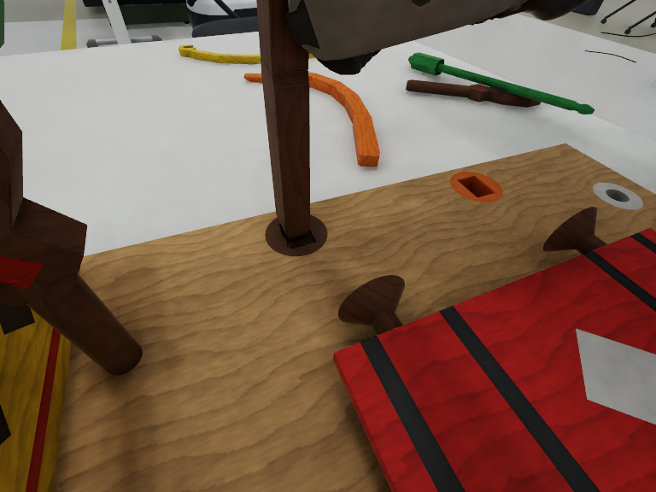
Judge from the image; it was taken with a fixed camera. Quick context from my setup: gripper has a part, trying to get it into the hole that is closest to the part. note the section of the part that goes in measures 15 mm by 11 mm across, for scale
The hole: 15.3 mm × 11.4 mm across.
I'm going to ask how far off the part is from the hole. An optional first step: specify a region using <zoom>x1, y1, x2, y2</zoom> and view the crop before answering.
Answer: <zoom>250, 100, 440, 290</zoom>
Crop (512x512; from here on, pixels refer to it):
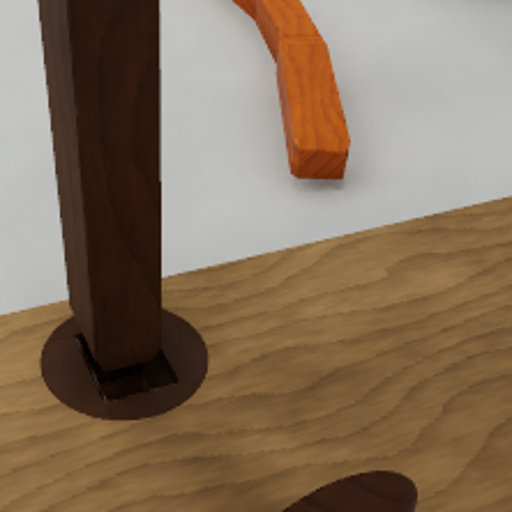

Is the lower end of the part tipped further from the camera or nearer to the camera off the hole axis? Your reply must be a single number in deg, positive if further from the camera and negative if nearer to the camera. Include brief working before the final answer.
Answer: Lower end at (115, 342)
50 mm back along its center line: (98, 44)
If it were straight, that would be at (101, 49)
The difference has a component of 5.6 px further from the camera
At about 3.67 px/mm, that's 5.6 / 3.67 = 1.5 mm
Its upper end leans asin(1.5 / 50) = 2° that way, so its lower end points nearer to the camera
So: -2

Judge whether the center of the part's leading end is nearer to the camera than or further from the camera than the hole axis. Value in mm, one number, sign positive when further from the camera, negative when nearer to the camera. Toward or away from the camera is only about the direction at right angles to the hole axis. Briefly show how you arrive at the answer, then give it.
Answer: Lower end at (115, 342), hole at (124, 358)
Gap along the axis ≈ 2.3 mm
Pushed straight in, it lands at (116, 352)
Its miss has a component of 5.8 px further from the camera
Scale that way ≈ 4.17 px/mm
Offset = 5.8 / 4.17 = 1.4 mm
So: +1.4

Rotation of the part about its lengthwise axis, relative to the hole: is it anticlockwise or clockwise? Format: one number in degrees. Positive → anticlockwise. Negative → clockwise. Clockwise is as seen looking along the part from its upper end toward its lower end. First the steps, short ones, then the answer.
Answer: Across its lower end, its midline runs from (88, 349) to (142, 336)
Matched to the hole, that would run from (88, 349) to (142, 336)
So it's rolled about 0°
So: 0
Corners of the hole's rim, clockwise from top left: (76, 335), (142, 319), (175, 381), (105, 399)
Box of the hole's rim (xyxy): [76, 319, 175, 399]
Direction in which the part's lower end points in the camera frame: [-0.04, 0.70, 0.71]
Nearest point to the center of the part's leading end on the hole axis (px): (124, 348)
